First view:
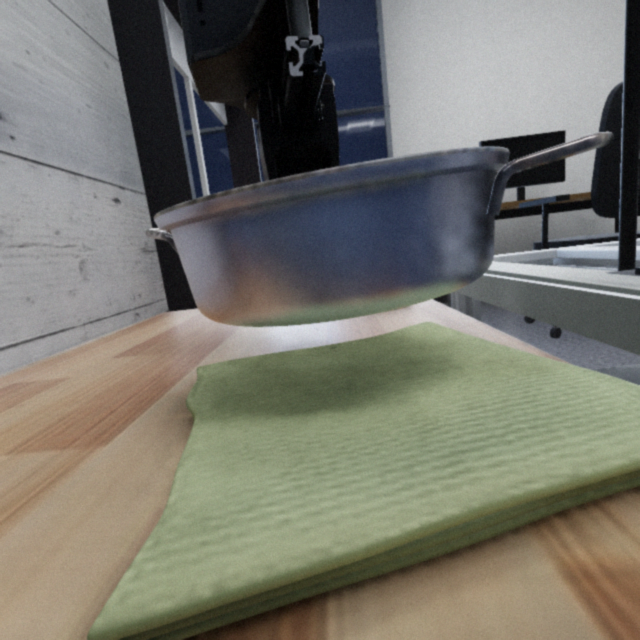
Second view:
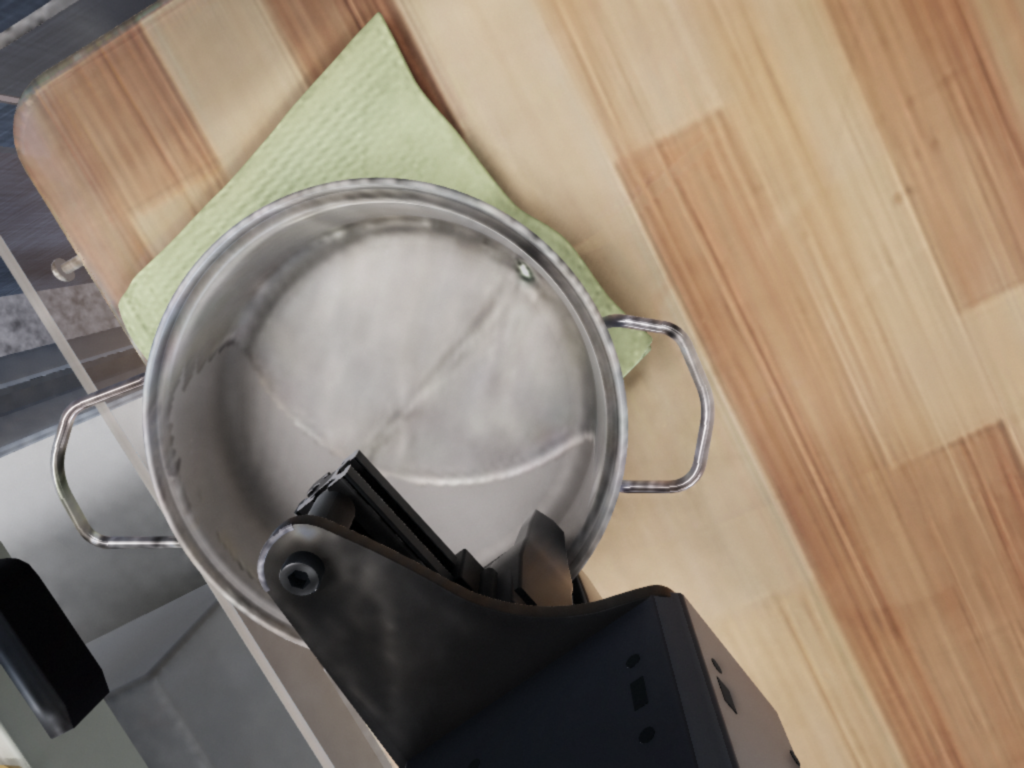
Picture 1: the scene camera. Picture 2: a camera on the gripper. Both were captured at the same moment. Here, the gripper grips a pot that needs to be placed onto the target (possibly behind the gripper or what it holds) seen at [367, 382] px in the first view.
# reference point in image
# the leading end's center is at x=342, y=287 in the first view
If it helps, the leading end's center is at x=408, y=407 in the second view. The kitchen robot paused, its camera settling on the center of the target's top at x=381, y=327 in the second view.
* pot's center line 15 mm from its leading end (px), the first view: x=334, y=240
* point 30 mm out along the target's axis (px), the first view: x=356, y=275
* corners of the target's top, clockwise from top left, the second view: x=374, y=11, x=678, y=340, x=383, y=600, x=97, y=316
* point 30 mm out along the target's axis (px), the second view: x=349, y=346
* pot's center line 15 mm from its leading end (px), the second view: x=395, y=417
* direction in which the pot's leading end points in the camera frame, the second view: [0.07, -0.12, 0.99]
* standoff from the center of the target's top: 25.2 mm
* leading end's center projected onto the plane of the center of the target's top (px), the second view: x=428, y=384
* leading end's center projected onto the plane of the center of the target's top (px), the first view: x=350, y=363
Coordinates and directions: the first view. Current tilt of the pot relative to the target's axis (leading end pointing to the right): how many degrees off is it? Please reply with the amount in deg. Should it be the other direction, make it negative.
3
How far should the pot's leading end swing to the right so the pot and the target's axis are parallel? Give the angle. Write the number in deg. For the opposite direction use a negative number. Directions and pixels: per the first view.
-3
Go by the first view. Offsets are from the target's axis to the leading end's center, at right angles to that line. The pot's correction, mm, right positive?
4.6 mm
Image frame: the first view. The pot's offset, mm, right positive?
-4.6 mm
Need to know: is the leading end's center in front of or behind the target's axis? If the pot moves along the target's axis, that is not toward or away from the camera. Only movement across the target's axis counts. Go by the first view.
behind
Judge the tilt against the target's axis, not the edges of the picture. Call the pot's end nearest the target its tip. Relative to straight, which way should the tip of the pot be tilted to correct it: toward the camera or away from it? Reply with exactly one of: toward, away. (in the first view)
toward
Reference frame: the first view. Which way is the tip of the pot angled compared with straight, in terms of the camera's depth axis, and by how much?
Away from the camera, 4°
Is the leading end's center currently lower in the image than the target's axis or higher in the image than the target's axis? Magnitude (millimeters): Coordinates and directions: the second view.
14.9 mm lower
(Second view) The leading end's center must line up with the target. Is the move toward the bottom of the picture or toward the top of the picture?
up
